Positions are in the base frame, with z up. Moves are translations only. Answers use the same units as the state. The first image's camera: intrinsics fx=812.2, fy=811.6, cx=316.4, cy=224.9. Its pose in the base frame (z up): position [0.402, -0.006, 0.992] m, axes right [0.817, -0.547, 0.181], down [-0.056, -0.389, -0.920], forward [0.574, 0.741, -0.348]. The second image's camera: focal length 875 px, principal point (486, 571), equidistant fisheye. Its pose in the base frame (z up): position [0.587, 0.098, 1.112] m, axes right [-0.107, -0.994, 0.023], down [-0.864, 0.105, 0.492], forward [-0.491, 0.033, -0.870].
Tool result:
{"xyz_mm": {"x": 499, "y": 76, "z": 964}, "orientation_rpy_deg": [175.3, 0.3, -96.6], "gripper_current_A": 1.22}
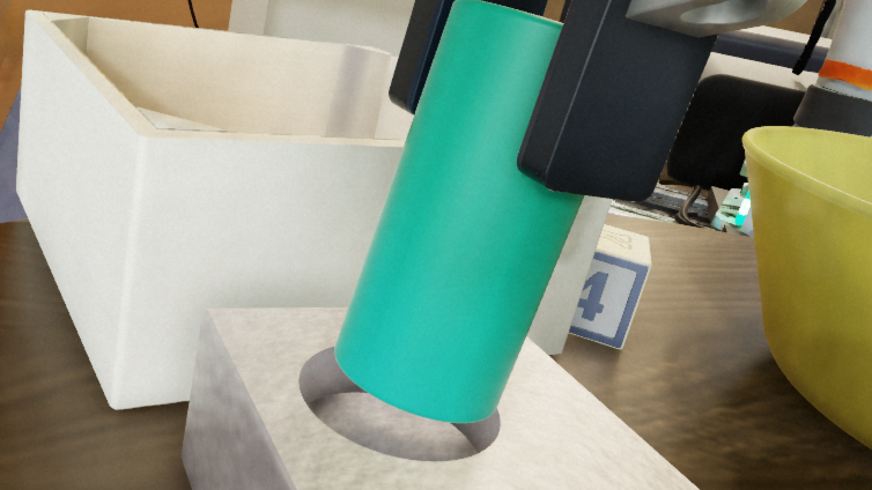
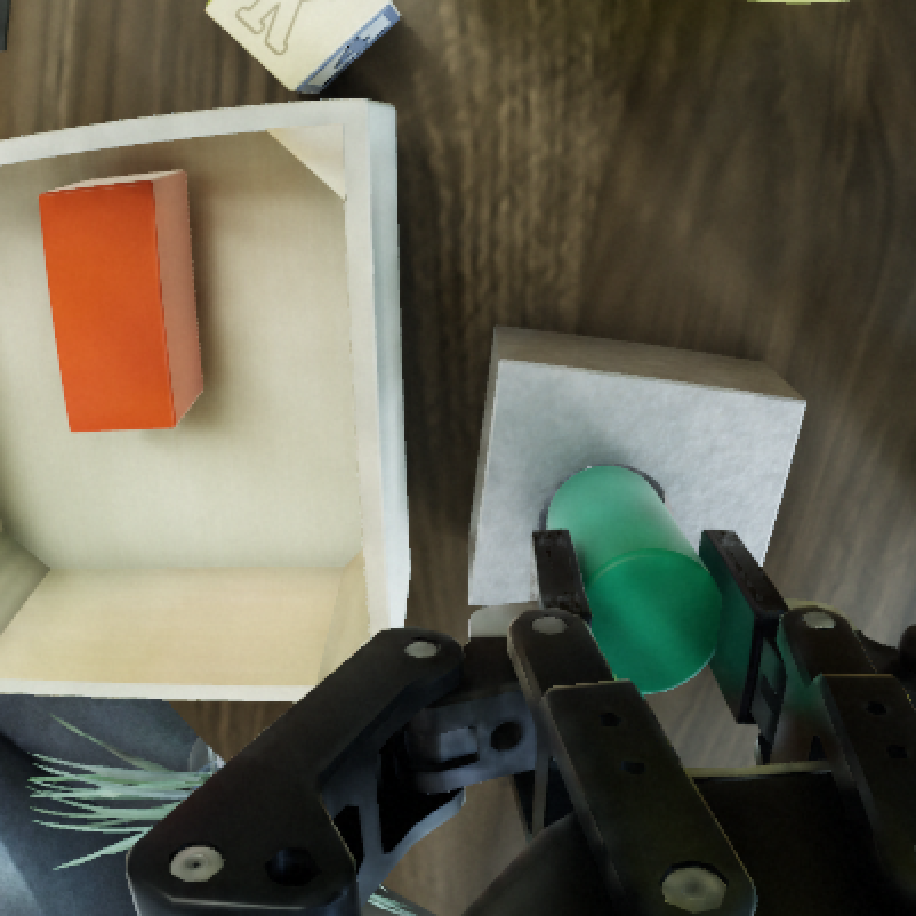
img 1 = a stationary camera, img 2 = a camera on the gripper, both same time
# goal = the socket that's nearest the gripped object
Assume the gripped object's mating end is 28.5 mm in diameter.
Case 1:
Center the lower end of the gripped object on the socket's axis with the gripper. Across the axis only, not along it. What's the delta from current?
{"x": -3, "y": -1, "z": 0}
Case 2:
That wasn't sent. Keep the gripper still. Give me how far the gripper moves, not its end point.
{"x": 0, "y": 0, "z": 0}
